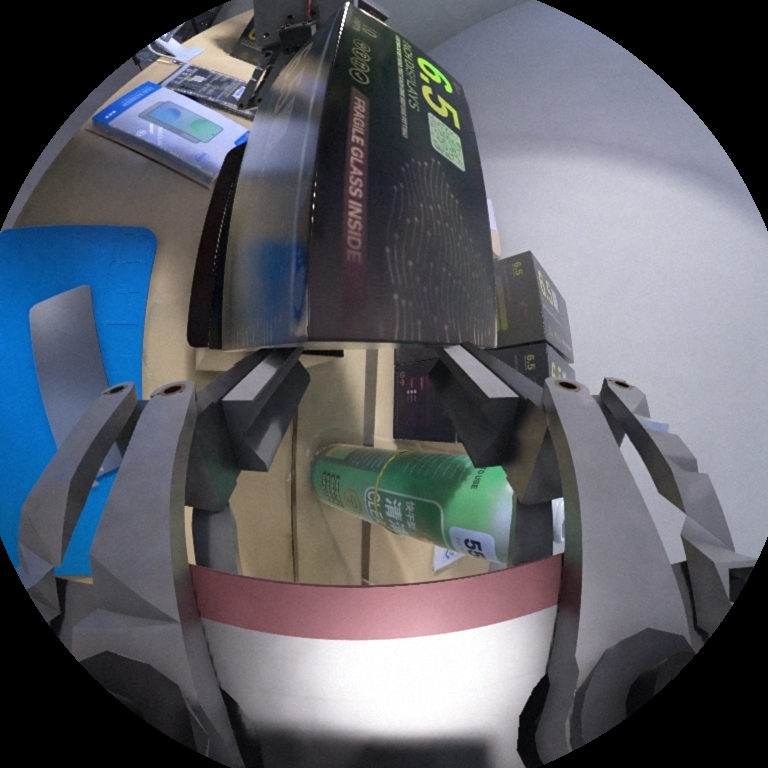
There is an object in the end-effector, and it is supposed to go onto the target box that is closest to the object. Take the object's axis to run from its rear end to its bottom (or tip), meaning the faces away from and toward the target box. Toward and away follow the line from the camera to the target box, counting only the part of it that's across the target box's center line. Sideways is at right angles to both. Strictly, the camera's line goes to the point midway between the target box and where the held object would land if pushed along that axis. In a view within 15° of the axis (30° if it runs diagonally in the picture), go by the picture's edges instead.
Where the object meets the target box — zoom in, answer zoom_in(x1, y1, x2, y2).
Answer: zoom_in(110, 10, 530, 430)
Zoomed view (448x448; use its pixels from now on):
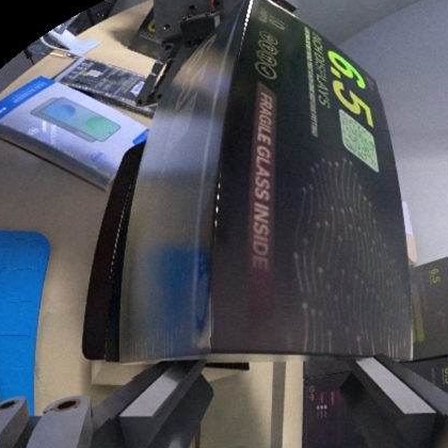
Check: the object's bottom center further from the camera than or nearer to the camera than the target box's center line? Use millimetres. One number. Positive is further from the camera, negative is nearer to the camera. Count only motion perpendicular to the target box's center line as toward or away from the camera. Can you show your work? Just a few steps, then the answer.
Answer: Bottom at x=207, y=218, target box at x=189, y=239
Gap along the axis ≈ 25.3 mm
Pushed straight on, it lands at x=189, y=238
Its miss has a component of 0.1 px further from the camera
Scale that way ≈ 1.17 px/mm
Offset = 0.1 / 1.17 = 0.1 mm
So: 0.1
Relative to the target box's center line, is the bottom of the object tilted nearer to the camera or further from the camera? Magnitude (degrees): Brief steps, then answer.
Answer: If it were straight, the object would be seen about 45° from end-on
It's seen about 37° from end-on
Its rear end leans 45 - 37 = 8° nearer to the camera, so its bottom points further from the camera
So: 8 deg further
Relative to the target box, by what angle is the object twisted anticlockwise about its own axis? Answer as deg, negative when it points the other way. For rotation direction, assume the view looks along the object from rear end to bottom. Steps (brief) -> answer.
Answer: Across its bottom, its midline runs from x=131, y=203 to x=269, y=236
Matched to the target box, that would run from x=133, y=197 to x=269, y=240
So it's rolled about 5° anticlockwise
So: 5
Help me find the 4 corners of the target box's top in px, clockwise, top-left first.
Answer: x=146, y=137, x=249, y=176, x=249, y=370, x=102, y=362
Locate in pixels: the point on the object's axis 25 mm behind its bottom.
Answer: x=229, y=201
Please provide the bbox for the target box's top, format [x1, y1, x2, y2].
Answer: [102, 137, 249, 370]
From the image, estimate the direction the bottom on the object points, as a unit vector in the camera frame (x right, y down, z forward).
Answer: [-0.68, -0.07, 0.73]
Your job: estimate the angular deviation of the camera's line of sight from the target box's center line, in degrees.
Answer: 40
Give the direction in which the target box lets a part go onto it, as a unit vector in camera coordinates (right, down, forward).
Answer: [-0.68, 0.08, 0.73]
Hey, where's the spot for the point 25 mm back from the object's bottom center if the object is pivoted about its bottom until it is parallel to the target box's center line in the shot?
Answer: x=230, y=195
